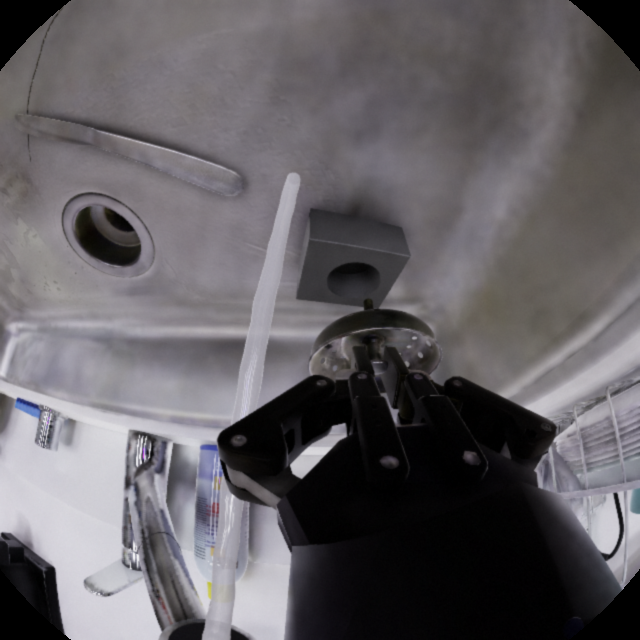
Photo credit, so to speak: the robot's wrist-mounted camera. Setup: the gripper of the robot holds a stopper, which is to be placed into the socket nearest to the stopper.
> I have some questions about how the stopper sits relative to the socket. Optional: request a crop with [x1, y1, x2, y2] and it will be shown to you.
[230, 220, 440, 430]
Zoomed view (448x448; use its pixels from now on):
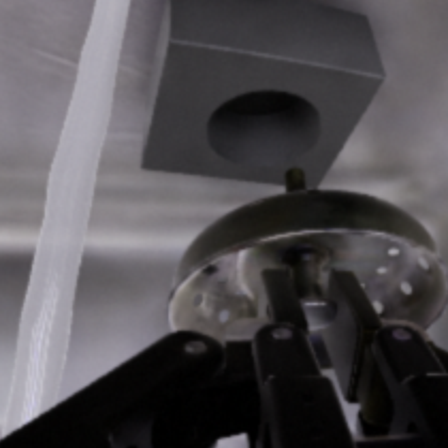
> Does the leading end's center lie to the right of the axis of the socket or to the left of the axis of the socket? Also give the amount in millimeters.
right, 8 mm
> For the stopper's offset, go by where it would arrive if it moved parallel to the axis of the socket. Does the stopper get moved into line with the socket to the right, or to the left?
left
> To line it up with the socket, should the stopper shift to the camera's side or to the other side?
the other side
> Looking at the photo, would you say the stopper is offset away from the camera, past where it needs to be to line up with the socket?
No
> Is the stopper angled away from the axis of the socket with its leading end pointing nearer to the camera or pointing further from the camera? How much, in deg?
further, 5 deg
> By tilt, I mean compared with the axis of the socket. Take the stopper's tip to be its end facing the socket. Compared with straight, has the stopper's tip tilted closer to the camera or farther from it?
Farther from the camera.
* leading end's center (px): (294,172)
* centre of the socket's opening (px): (264,131)
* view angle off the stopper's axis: 49 deg
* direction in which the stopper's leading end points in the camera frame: [0.01, -0.79, 0.61]
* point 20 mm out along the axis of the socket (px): (268,176)
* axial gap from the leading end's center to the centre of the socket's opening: 24 mm
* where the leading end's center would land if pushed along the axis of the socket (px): (287,117)
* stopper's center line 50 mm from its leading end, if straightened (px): (310,317)
